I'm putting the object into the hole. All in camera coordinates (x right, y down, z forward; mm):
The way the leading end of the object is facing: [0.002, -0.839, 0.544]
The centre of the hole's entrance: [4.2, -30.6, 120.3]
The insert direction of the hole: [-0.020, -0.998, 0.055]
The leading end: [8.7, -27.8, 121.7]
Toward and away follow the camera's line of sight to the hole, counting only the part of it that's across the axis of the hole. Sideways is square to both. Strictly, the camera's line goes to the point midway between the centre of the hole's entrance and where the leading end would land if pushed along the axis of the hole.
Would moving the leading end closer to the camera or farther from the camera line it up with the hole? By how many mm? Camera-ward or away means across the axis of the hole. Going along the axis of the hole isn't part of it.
closer, 2 mm
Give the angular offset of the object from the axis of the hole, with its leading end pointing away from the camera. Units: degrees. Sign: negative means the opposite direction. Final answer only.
+30
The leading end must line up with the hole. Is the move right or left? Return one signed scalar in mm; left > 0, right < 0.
+4
